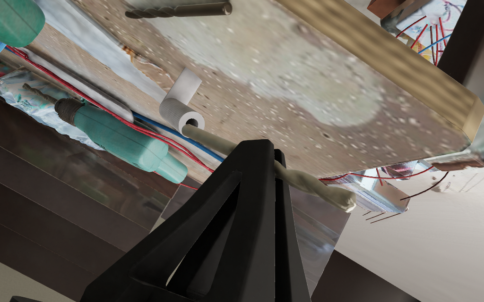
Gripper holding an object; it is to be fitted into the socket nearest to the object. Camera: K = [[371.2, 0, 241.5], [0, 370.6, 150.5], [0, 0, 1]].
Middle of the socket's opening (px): (191, 124)
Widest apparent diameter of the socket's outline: 13 px
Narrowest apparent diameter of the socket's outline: 12 px
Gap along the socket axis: 19.2 mm
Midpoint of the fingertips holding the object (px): (262, 146)
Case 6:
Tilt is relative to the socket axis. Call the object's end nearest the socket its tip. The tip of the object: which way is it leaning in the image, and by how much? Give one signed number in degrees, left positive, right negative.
11°
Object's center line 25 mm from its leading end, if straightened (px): (204, 144)
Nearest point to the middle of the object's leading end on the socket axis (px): (203, 133)
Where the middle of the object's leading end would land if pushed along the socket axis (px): (176, 121)
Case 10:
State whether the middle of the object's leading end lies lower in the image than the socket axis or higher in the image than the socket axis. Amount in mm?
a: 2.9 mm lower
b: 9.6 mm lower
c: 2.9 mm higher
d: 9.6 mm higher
c
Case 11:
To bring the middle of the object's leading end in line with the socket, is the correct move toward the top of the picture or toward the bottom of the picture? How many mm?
2.9 mm down
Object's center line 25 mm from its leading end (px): (214, 142)
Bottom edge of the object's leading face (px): (187, 136)
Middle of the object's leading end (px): (187, 130)
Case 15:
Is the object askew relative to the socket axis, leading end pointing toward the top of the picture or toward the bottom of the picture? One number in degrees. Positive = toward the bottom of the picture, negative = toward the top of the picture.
0
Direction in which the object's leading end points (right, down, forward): [-0.59, -0.26, 0.77]
